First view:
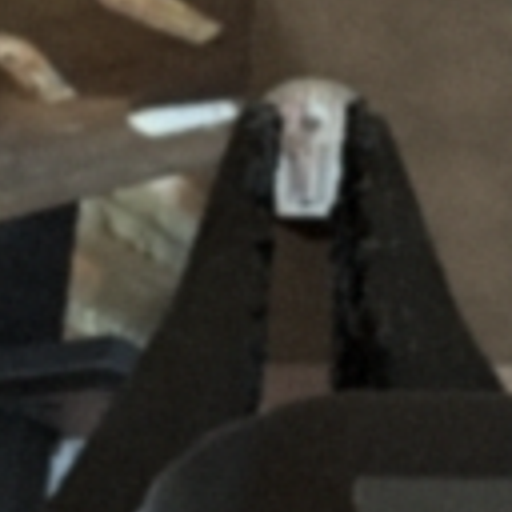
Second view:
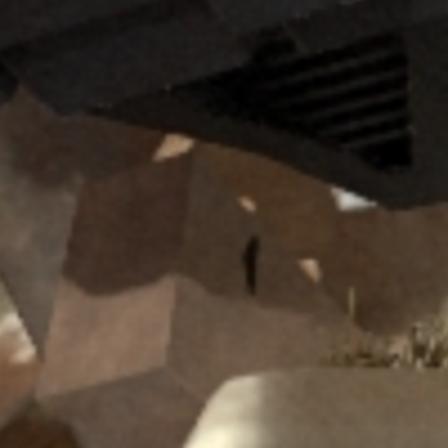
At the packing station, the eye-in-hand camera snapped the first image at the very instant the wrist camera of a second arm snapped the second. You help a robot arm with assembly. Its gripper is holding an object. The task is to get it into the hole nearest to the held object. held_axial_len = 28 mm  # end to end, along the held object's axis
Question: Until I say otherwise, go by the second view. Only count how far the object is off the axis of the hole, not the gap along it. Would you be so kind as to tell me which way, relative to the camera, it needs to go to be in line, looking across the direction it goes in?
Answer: Away from the camera
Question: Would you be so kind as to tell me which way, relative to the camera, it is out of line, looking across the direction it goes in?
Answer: Toward the camera
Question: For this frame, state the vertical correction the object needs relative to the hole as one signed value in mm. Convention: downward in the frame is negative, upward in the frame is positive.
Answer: -8.3 mm
